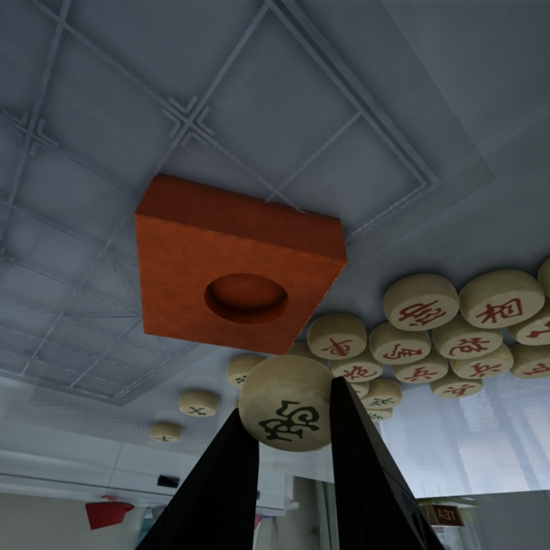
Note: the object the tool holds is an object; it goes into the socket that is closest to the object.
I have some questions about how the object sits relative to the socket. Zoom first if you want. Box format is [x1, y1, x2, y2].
[170, 220, 490, 540]
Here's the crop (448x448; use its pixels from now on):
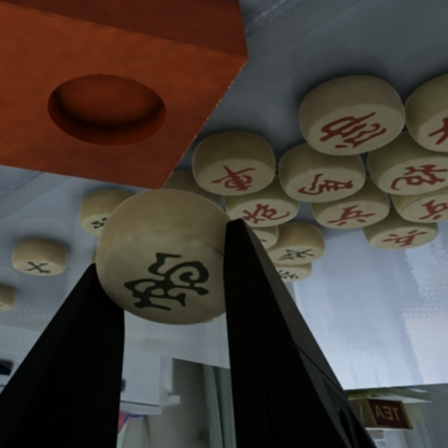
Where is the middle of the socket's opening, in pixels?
(107, 113)
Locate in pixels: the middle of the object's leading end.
(172, 237)
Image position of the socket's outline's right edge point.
(166, 116)
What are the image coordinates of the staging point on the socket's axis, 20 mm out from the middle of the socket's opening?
(100, 170)
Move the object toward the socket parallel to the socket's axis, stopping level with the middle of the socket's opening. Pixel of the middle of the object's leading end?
(171, 120)
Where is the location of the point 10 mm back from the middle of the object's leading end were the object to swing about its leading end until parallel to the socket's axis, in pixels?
(172, 277)
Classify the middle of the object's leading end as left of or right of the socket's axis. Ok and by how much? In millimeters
20 mm right
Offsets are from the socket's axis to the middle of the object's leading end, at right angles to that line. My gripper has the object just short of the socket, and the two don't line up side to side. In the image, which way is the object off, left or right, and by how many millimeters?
Right, 20 mm
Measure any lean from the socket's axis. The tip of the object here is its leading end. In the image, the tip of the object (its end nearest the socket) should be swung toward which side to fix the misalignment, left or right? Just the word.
left
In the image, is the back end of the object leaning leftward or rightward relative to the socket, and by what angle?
Leftward, 7°
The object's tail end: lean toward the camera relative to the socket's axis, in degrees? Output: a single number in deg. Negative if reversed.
19
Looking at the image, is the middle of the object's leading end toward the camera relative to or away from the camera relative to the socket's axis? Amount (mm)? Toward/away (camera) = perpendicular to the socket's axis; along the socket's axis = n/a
2 mm away
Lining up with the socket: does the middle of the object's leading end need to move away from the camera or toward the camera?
Toward
